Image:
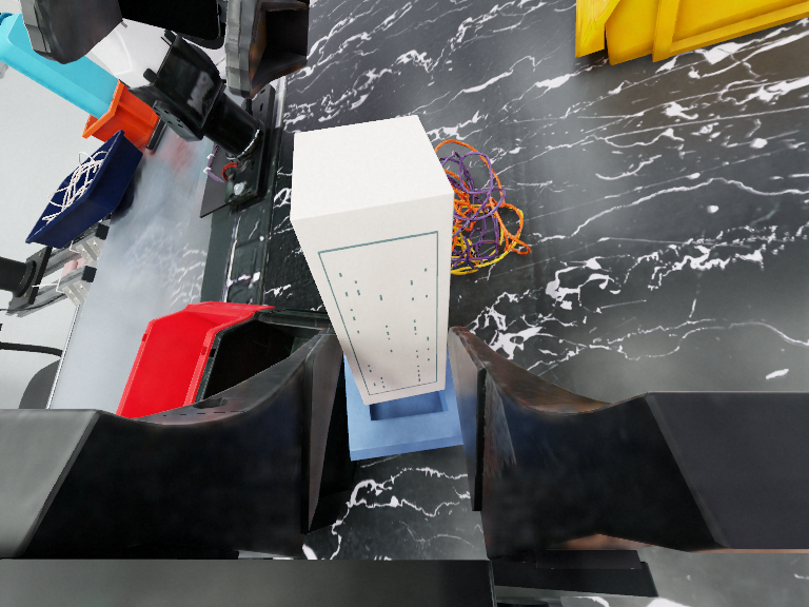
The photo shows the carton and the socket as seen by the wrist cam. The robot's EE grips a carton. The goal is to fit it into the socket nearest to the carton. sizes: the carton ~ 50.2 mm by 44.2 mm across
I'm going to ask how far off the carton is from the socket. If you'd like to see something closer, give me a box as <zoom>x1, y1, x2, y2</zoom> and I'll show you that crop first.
<zoom>170, 50, 620, 500</zoom>
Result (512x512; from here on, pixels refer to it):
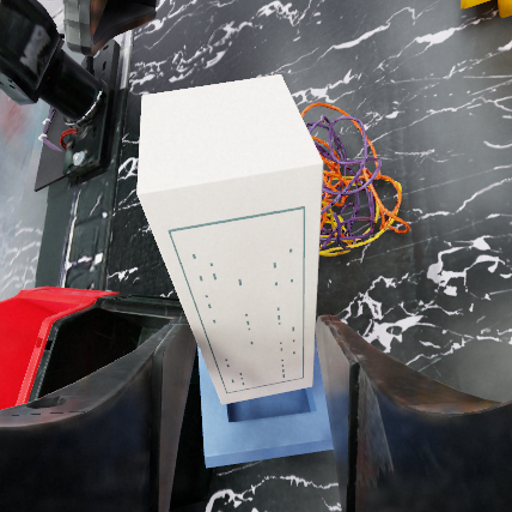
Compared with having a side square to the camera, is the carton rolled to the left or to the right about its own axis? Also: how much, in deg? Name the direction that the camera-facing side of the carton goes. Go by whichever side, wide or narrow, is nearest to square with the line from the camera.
1.0° right
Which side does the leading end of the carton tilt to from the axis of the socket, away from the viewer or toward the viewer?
away
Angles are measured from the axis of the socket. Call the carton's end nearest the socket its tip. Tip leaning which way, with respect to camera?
Away from the camera.
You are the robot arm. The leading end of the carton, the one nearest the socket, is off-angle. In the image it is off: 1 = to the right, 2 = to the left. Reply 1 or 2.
1
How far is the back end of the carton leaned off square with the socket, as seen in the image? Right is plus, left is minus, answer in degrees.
-8.2°
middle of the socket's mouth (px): [265, 371]
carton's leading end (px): [258, 350]
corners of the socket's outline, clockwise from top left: [219, 336], [296, 328], [317, 411], [228, 423]
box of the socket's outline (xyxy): [219, 328, 317, 423]
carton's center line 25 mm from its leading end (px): [254, 323]
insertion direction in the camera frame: [-0.08, 0.65, 0.76]
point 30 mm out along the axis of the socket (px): [269, 342]
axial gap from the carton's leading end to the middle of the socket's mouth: 2.25 cm
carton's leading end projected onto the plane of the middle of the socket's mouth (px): [256, 371]
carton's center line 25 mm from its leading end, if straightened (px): [262, 322]
